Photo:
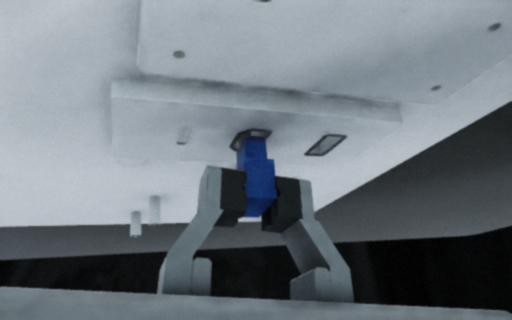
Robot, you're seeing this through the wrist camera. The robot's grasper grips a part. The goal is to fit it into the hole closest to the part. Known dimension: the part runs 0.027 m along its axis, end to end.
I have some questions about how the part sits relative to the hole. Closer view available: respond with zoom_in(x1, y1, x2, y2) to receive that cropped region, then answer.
zoom_in(180, 100, 300, 220)
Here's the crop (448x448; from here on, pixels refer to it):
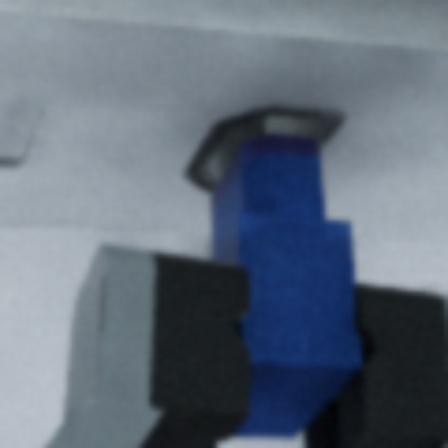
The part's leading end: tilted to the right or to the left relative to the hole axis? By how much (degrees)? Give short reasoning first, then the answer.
Leading end at [259, 174]
20 mm back along its center line: [273, 338]
If it were straight, that would be at [275, 344]
The difference has a component of 2.2 px to the left
At about 9.43 px/mm, that's 2.2 / 9.43 = 0.2 mm
Its back end leans asin(0.2 / 20) = 1° that way, so its leading end points to the right
Answer: Right, 1°
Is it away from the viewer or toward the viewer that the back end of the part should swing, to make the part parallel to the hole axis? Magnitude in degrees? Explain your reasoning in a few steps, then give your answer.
Leading end at [259, 174]
20 mm back along its center line: [273, 338]
If it were straight, that would be at [275, 344]
The difference has a component of 5.5 px toward the viewer
At about 2.78 px/mm, that's 5.5 / 2.78 = 2.0 mm
Its back end leans asin(2.0 / 20) = 6° that way, so its leading end points away from the viewer
Answer: Away, 6°
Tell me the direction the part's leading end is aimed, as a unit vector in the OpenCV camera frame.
[-0.08, -0.88, 0.46]
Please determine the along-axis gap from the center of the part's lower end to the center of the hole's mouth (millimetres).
3.4 mm
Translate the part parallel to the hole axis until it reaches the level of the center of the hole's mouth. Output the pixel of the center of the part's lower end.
[256, 146]
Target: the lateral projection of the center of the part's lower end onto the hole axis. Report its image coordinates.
[260, 180]
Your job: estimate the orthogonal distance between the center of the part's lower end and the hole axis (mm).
1.9 mm
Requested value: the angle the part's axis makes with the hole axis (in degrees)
6°
